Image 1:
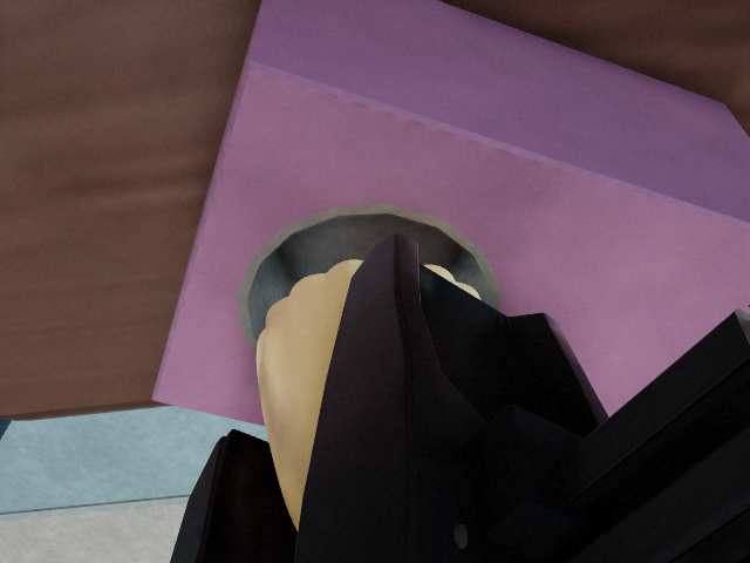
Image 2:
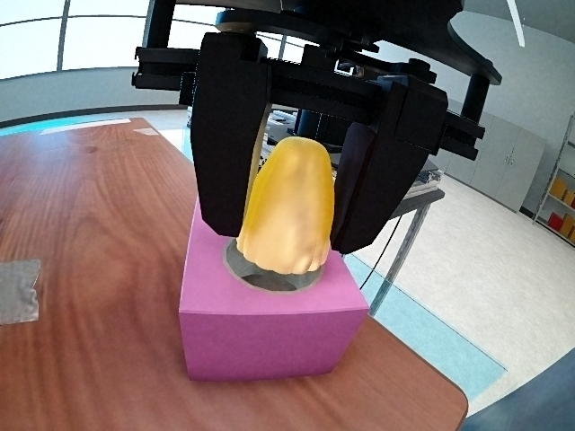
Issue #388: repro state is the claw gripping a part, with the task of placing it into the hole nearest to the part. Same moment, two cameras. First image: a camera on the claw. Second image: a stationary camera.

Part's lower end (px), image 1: (375, 344)
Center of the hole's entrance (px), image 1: (370, 316)
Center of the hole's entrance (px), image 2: (274, 256)
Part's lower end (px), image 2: (282, 248)
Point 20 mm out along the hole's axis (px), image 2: (286, 204)
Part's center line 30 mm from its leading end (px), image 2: (301, 161)
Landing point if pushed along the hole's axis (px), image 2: (280, 254)
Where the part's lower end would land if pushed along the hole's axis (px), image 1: (375, 332)
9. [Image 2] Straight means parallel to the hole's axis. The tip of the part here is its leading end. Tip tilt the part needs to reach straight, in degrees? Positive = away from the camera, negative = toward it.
+5°
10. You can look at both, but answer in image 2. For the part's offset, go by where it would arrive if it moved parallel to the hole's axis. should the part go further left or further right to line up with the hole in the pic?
further left
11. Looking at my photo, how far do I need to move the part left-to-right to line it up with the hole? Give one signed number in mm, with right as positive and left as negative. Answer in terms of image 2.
-1.8 mm
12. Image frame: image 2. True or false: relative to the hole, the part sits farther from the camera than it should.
True
